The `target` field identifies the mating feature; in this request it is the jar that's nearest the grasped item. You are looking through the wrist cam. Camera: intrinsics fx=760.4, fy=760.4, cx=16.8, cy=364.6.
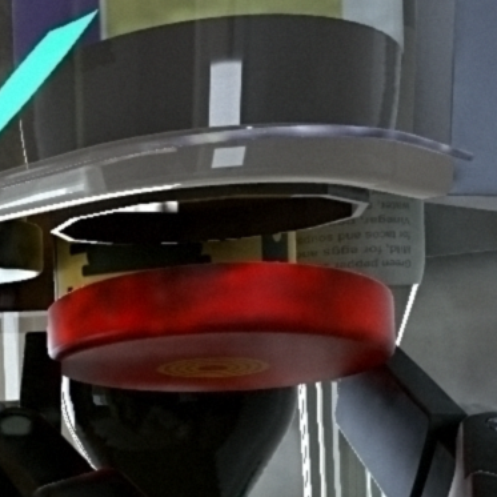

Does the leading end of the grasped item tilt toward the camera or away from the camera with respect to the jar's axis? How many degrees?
13° away

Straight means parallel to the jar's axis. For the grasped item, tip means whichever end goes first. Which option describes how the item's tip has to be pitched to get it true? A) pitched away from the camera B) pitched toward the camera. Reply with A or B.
B

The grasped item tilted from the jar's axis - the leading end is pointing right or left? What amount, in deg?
0°

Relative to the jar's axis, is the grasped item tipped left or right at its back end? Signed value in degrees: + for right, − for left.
0

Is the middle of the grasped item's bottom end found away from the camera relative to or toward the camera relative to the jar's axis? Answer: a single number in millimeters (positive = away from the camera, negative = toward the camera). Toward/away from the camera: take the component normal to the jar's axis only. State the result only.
4.8

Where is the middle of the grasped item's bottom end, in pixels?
(210, 312)

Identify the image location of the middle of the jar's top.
(203, 225)

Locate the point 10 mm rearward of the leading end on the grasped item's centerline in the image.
(212, 363)

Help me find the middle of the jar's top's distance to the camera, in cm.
15.0 cm

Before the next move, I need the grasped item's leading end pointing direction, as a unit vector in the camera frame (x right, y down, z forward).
[0.01, -0.98, 0.19]

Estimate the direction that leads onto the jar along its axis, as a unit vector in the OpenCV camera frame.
[-0.05, -1.00, -0.04]

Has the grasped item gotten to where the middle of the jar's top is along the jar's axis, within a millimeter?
No

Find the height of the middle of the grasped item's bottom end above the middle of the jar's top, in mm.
16.4

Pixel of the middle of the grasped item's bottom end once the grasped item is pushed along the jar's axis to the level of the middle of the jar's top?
(207, 228)

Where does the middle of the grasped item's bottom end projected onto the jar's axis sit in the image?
(206, 312)

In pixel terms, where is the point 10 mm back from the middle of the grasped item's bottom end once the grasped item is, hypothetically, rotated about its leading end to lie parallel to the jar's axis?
(212, 363)
